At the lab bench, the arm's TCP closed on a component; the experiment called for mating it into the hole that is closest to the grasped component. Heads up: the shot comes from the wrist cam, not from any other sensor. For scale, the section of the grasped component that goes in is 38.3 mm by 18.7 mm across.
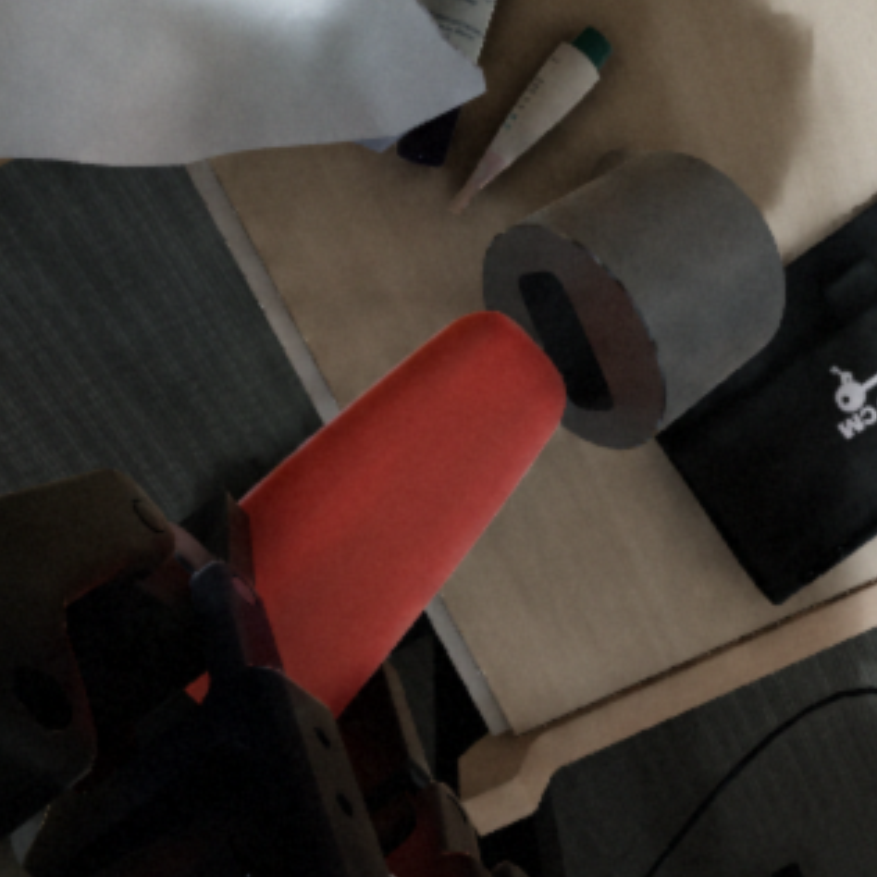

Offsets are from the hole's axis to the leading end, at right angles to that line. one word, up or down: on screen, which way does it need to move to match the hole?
down
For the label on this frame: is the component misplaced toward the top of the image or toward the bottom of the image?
Top
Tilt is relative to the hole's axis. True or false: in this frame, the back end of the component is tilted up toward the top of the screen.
False
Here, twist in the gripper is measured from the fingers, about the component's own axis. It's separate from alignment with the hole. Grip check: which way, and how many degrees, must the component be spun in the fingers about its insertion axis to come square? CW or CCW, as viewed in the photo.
CW 15°
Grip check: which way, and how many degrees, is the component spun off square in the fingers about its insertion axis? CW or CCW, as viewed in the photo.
CCW 15°
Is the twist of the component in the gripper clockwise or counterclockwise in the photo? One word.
counterclockwise
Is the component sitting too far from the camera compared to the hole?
Yes
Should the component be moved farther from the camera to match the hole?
No
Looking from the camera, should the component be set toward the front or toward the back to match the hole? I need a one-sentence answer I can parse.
It should be set toward the front.
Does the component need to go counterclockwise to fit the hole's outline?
No
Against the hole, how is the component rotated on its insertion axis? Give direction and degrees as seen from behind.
Anticlockwise 14°
